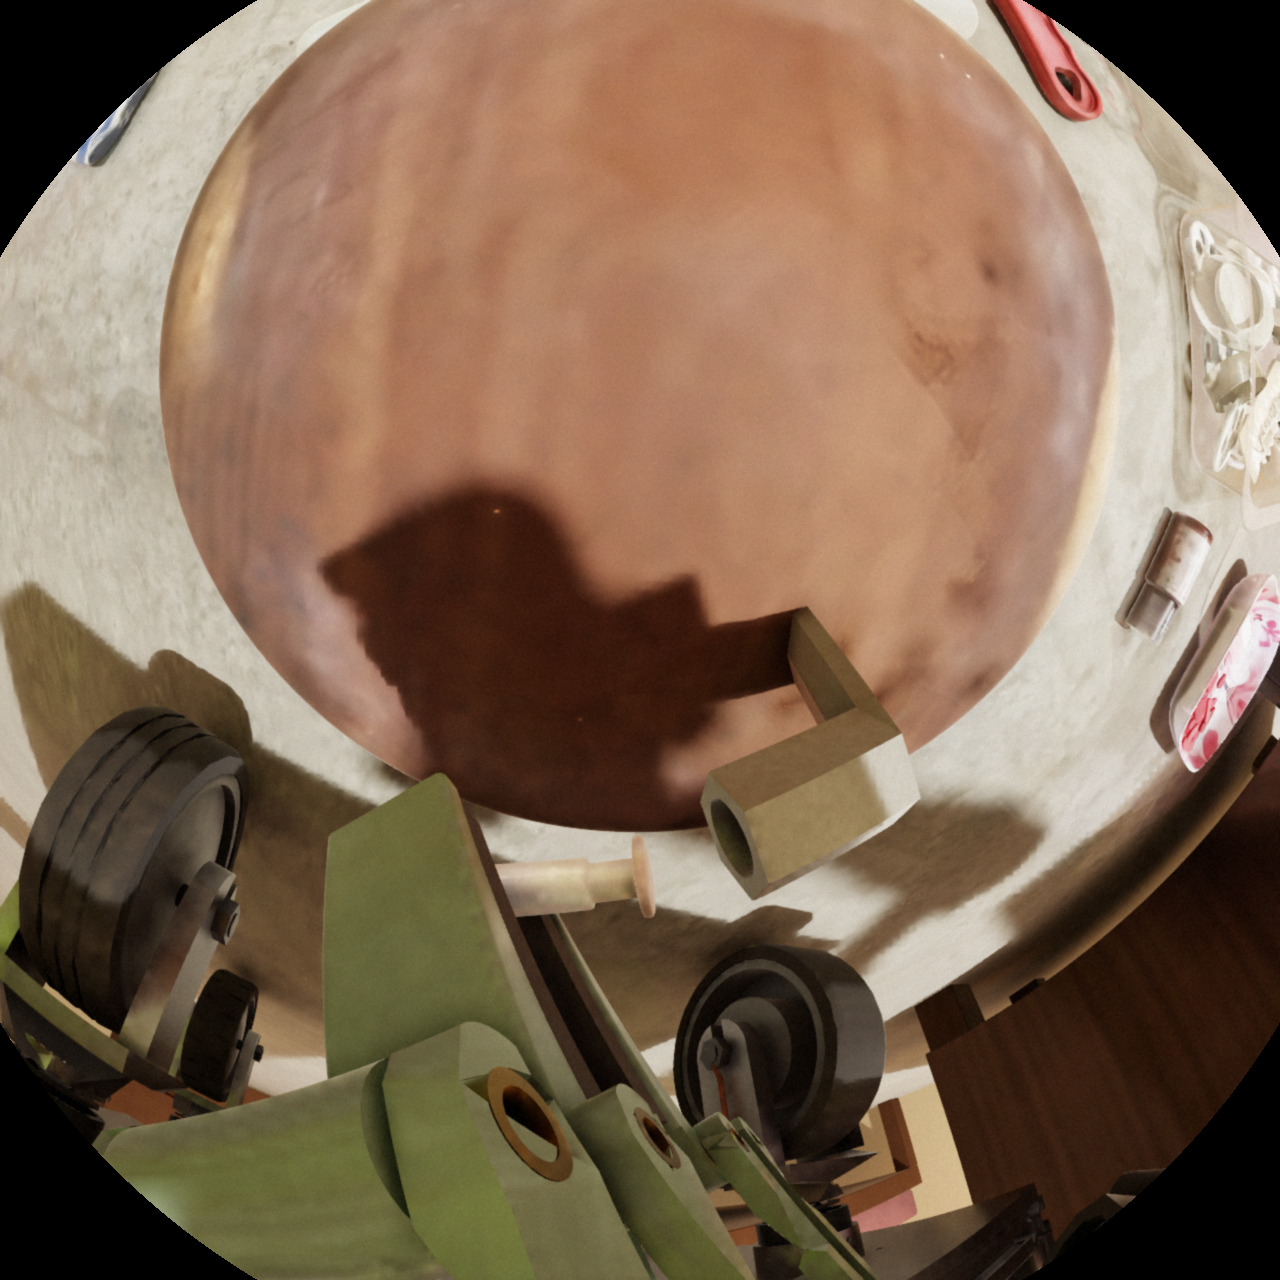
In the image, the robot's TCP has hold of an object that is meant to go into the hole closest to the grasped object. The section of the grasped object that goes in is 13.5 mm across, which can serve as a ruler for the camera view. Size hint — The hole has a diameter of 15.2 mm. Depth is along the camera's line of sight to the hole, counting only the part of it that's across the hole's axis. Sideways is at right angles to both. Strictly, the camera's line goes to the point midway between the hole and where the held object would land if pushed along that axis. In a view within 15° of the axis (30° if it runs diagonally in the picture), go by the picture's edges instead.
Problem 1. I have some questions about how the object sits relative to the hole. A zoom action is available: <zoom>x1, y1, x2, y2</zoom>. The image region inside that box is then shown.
<zoom>450, 540, 900, 990</zoom>
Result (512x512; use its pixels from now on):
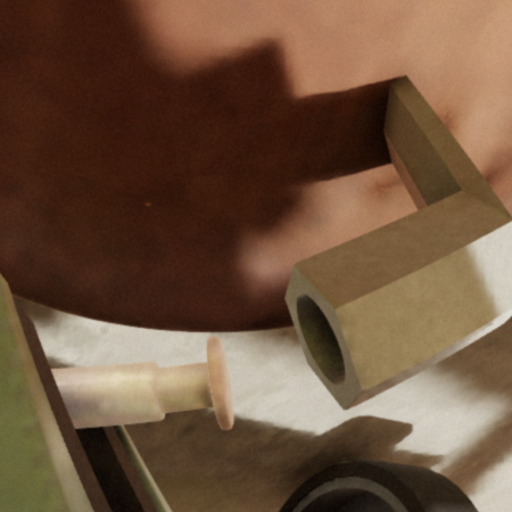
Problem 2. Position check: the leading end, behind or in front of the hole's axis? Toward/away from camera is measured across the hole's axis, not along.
In front
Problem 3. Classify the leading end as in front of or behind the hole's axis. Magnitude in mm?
In front, 2.2 mm
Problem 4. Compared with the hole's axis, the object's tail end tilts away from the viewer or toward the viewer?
Away
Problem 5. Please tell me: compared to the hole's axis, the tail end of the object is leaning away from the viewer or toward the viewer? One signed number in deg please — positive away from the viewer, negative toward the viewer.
12
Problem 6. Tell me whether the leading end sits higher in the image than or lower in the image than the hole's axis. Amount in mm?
Lower, 0.5 mm
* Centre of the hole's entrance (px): (319, 340)
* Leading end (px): (229, 381)
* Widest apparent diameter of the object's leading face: 95 px
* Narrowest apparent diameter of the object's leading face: 7 px
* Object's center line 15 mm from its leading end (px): (124, 394)
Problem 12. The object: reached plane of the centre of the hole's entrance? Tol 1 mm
No
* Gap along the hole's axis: 15.0 mm
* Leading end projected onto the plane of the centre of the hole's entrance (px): (325, 341)
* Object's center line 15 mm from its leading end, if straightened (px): (127, 418)
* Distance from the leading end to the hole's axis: 2.2 mm
